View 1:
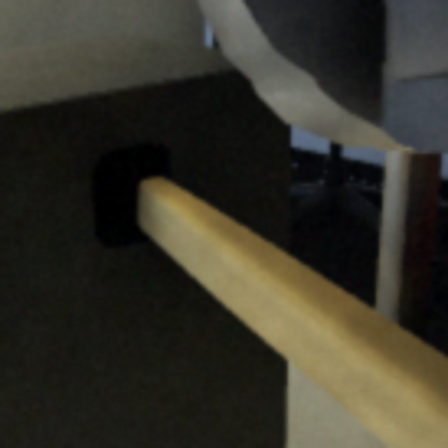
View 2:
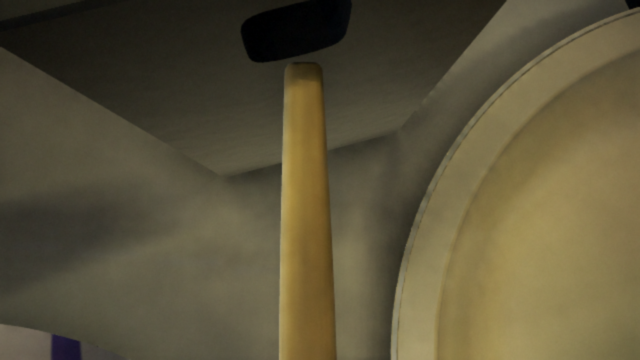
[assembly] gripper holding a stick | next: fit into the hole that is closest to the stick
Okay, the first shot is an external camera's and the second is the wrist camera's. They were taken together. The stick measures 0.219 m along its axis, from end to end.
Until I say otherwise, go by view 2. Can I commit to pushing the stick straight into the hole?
No. Tilt the stick's tail end 14° to the right, pivoting on its leading end. Then push it straight in.

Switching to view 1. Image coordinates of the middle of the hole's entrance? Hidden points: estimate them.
[133, 194]

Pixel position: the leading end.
[152, 202]

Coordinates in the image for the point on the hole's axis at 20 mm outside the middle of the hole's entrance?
[272, 252]

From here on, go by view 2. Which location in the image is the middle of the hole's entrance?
[297, 32]

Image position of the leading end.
[303, 71]

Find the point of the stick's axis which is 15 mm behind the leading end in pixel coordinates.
[306, 242]

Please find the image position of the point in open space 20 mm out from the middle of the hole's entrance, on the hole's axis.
[357, 250]

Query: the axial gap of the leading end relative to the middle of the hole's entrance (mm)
4 mm

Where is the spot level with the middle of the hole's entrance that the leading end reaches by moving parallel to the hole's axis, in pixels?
[292, 32]

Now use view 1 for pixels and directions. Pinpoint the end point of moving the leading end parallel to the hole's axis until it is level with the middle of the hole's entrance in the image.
[130, 193]

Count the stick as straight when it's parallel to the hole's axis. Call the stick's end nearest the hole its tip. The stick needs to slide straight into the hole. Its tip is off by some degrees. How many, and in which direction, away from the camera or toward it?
12 degrees, away from the camera.

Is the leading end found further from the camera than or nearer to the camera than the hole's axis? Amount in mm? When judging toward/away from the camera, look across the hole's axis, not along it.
0 mm

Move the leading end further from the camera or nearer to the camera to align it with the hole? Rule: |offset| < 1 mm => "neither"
neither
